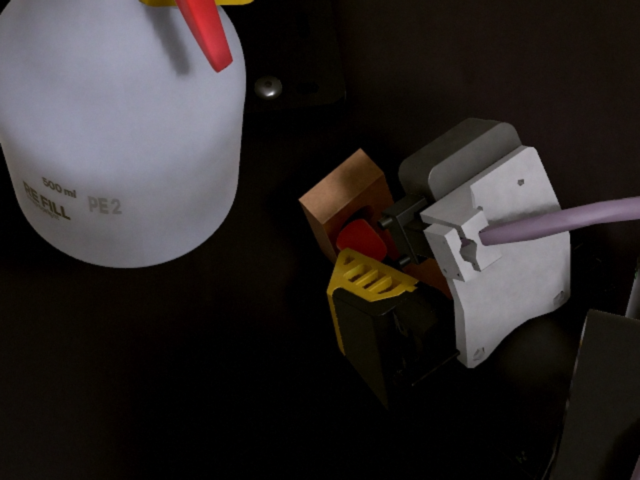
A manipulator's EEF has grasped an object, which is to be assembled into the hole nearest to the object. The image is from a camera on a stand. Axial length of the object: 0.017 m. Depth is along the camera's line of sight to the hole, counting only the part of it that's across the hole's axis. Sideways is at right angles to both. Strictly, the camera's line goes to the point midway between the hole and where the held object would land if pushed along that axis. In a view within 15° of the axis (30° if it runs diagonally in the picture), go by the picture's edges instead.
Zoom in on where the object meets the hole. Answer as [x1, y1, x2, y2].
[300, 190, 400, 290]
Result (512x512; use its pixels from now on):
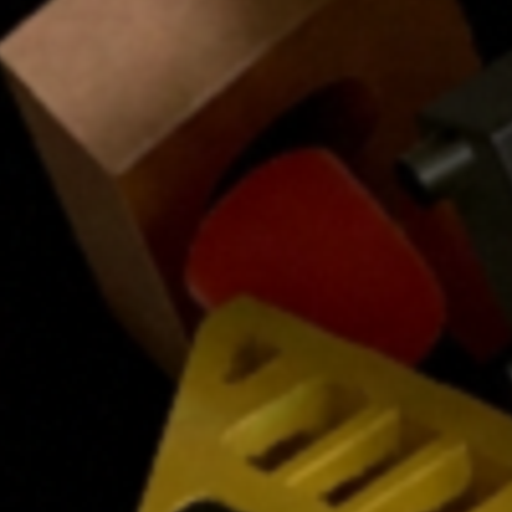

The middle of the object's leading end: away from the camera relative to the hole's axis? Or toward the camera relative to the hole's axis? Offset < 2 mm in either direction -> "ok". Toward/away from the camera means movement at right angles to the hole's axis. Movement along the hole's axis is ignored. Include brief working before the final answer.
Leading end at [259, 221], hole at [291, 163]
Gap along the axis ≈ 3.4 mm
Pushed straight in, it lands at [232, 192]
Its miss has a component of 19.2 px toward the camera
Scale that way ≈ 4.71 px/mm
Offset = 19.2 / 4.71 = 4.1 mm
Final answer: toward

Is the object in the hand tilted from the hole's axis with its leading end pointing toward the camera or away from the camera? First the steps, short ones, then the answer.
If it were straight, the object would be seen about 68° from end-on
It's seen about 63° from end-on
Its back end leans 68 - 63 = 5° toward the camera, so its leading end points away from the camera
Final answer: away

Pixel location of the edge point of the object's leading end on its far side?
[290, 253]

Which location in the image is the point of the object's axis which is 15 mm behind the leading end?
[376, 339]

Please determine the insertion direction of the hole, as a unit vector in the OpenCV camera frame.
[-0.63, -0.68, 0.39]

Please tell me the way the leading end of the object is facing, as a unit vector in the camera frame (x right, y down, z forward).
[-0.62, -0.64, 0.46]
